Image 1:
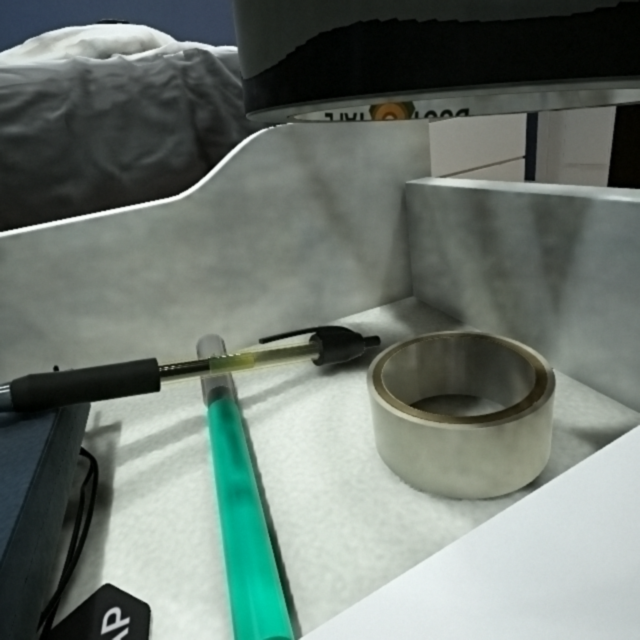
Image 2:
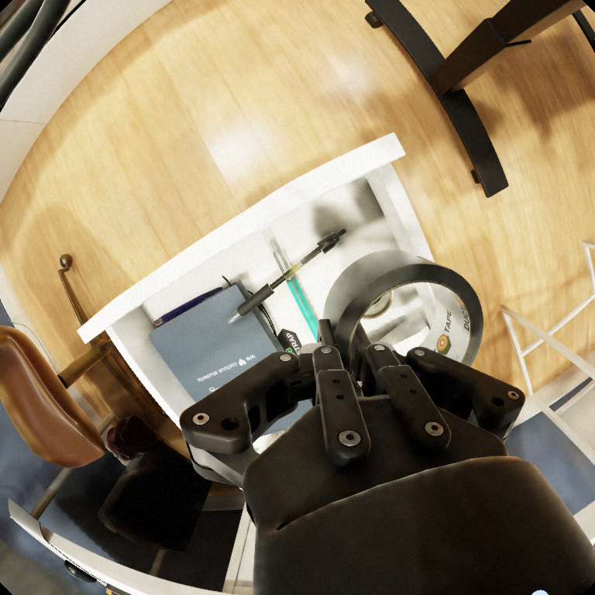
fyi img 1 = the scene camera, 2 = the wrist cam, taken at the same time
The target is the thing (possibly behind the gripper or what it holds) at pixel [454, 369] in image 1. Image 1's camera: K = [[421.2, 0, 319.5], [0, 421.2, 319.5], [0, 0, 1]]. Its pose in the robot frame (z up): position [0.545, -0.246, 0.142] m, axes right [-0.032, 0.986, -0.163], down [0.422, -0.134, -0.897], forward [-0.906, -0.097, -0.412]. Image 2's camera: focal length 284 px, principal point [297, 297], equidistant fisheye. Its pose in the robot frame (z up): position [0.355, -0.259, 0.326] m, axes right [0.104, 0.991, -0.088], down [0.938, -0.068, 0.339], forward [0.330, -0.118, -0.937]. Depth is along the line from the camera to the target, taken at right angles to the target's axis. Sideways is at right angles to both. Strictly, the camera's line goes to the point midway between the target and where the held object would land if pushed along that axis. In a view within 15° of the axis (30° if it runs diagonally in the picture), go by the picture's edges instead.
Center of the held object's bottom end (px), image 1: [464, 113]
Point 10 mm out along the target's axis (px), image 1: [452, 337]
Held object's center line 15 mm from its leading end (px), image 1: [470, 34]
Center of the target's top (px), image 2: [368, 295]
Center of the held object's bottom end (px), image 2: [389, 315]
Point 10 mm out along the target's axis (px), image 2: [370, 299]
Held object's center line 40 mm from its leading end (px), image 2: [409, 340]
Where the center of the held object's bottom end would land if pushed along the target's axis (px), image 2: [374, 288]
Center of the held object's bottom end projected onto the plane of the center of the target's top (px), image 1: [469, 355]

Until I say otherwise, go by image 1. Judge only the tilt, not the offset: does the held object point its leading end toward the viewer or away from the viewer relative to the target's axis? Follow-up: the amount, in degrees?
Toward, 2°

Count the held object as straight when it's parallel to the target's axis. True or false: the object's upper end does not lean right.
false

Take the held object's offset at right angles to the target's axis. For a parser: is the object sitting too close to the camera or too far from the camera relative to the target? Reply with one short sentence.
It is too far from the camera.

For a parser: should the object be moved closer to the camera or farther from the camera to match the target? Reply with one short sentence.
It should be moved closer to the camera.
